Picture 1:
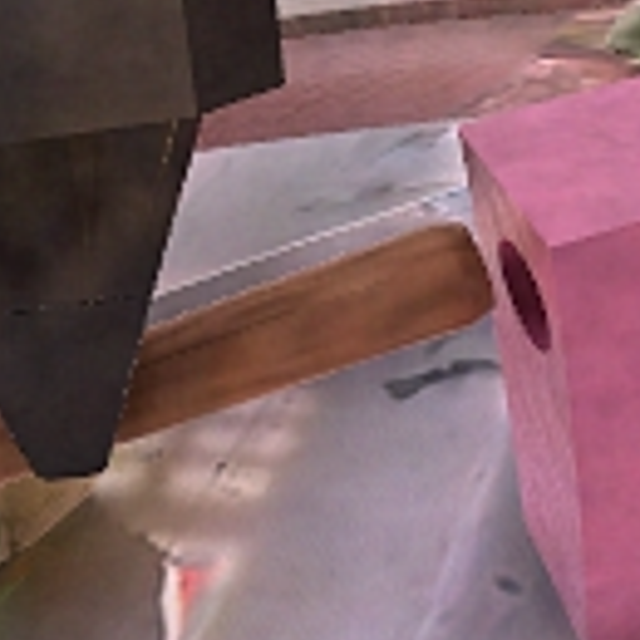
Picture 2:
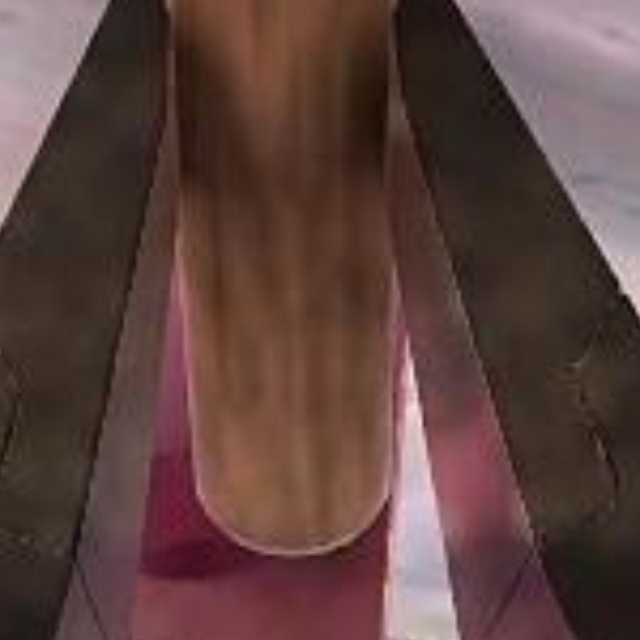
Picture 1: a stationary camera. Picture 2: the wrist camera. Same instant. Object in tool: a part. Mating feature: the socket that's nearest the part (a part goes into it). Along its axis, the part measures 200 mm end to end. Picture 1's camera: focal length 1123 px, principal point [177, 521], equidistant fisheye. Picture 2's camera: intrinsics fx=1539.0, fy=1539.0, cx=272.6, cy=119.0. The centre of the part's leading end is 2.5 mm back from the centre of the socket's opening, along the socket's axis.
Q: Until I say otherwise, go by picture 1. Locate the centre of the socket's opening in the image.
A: [523, 294]
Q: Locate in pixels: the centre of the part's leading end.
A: [483, 262]
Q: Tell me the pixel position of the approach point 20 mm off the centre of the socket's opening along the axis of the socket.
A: [395, 333]
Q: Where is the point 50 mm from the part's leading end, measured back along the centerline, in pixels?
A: [181, 369]
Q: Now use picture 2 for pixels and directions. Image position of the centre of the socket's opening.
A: [191, 512]
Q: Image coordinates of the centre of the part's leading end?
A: [293, 507]
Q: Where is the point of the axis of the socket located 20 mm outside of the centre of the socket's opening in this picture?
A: [176, 418]
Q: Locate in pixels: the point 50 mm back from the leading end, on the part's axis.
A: [285, 206]
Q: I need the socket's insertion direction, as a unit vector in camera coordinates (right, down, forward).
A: [0.04, 0.68, 0.73]
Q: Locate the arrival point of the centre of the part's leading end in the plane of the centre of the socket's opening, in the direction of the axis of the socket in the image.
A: [294, 518]
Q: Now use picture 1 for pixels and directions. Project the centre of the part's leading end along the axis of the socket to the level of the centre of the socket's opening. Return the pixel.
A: [497, 258]
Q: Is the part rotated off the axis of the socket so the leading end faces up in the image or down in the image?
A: Up
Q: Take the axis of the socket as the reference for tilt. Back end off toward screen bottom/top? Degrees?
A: Toward screen bottom, 2°
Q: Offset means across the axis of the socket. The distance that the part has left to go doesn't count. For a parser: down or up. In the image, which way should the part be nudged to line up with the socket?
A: down
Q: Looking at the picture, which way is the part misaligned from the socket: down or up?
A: Up
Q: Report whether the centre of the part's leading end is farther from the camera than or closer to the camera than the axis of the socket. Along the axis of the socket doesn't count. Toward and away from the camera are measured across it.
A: Farther
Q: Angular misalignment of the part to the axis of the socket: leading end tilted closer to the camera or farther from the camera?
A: Closer
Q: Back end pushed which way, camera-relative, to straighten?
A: Toward the camera.
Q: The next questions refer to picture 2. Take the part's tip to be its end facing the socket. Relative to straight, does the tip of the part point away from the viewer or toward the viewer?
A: toward
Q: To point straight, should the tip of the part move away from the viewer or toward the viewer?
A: away
